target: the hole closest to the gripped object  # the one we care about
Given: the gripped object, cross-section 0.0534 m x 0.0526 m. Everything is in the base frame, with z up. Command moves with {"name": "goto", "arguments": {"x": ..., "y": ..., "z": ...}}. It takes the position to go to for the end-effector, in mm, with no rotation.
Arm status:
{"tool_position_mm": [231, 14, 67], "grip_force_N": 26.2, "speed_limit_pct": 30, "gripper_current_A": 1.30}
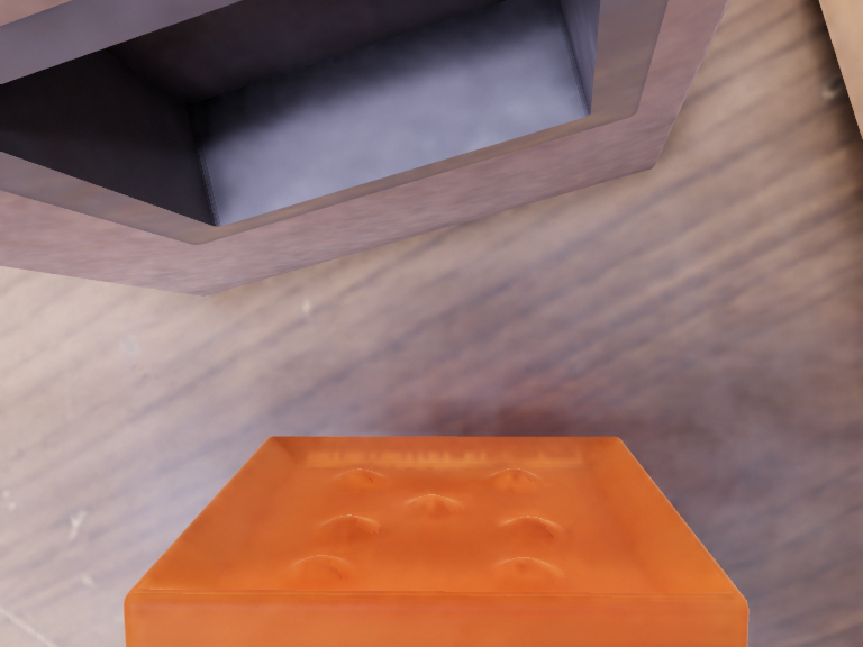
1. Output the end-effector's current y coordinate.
14 mm
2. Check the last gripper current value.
1.30 A
